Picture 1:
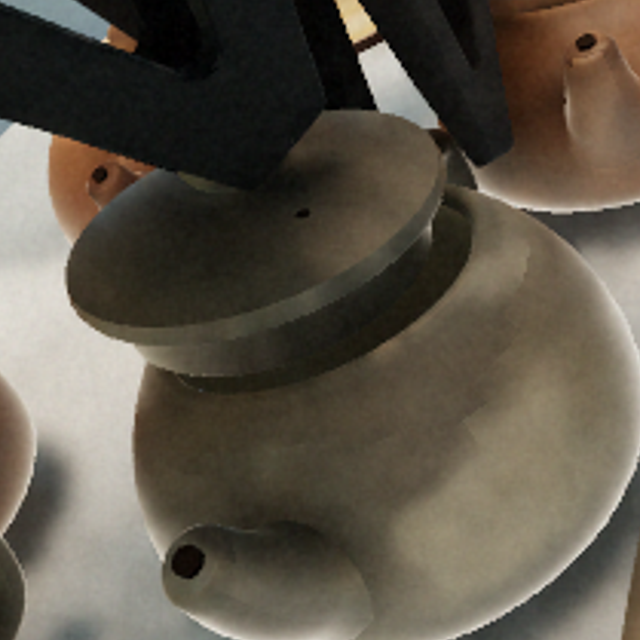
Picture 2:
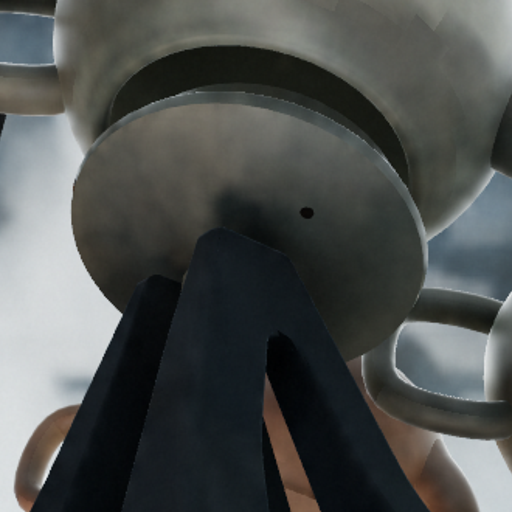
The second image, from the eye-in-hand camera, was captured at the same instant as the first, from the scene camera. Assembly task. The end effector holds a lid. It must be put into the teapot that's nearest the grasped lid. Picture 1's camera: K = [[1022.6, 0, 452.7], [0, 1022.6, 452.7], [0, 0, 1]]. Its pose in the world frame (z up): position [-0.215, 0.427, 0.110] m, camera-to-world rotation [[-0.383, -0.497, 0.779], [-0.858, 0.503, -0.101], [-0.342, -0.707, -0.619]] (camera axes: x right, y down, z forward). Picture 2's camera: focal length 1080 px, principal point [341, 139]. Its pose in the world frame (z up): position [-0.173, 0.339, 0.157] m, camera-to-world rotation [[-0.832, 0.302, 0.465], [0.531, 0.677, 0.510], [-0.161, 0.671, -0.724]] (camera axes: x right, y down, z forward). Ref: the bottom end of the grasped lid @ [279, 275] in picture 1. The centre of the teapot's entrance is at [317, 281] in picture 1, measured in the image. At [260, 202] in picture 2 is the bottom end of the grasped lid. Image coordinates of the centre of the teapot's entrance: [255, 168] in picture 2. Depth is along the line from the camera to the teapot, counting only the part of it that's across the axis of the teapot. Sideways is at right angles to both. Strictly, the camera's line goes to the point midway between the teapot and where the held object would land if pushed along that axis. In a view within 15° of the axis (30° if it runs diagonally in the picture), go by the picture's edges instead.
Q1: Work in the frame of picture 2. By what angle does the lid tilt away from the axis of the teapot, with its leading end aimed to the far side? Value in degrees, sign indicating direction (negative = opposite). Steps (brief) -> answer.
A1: If it were straight, the lid would be seen about 48° from end-on
It's seen about 42° from end-on
Its tail end leans 48 - 42 = 6° to the near side, so its leading end points to the far side
Answer: 6

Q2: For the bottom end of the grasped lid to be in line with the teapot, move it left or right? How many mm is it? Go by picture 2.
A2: left, 2.2 mm

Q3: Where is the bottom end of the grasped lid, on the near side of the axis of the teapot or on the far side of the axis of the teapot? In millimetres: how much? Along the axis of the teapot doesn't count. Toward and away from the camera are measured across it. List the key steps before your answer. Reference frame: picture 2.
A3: Picture 2: leading end at [260, 202], teapot at [255, 168]
Picture 1: leading end at [279, 275], teapot at [317, 281]
Let g be the gap along the axis, d the offset away from picture 2's camera, and s the offset to the right in picture 2
s ≈ 2.2 mm
In picture 2 it looks 4.6 mm out along the axis: 0.72 g + 0.69 d - 0.01 s = 4.6
In picture 1 it looks -4.2 mm across the axis (right is positive): -0.73 d - 0.68 s = -4.2
Solving: g = 2.9 mm, d = 3.7 mm
Answer: far side, 3.7 mm

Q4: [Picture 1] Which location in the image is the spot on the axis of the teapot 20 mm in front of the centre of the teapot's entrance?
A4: [250, 152]

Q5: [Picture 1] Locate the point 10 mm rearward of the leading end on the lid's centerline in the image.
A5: [252, 211]

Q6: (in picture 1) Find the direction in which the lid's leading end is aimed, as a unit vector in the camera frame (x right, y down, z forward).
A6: [0.24, 0.71, 0.66]

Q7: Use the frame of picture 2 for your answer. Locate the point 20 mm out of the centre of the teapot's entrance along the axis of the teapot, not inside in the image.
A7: [223, 270]

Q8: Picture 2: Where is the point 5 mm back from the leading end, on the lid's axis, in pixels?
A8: [253, 224]

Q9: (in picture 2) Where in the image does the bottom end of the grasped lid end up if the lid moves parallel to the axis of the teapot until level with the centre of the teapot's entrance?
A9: [264, 188]

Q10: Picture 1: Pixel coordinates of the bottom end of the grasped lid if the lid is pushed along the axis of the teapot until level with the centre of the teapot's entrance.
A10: [289, 292]

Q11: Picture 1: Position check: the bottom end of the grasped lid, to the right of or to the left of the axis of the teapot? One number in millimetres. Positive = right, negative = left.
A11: -4.2

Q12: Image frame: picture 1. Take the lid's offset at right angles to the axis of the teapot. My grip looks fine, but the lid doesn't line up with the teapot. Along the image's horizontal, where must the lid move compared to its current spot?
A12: To the right of it.

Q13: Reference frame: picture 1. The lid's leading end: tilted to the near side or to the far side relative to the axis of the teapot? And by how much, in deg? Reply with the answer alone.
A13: far side, 4°

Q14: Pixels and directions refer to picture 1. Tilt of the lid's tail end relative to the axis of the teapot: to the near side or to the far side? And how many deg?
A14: near side, 4°

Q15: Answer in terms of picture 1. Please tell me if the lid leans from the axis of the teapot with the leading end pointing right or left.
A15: left

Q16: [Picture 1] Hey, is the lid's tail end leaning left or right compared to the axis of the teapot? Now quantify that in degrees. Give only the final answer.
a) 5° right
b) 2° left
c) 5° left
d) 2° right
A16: a
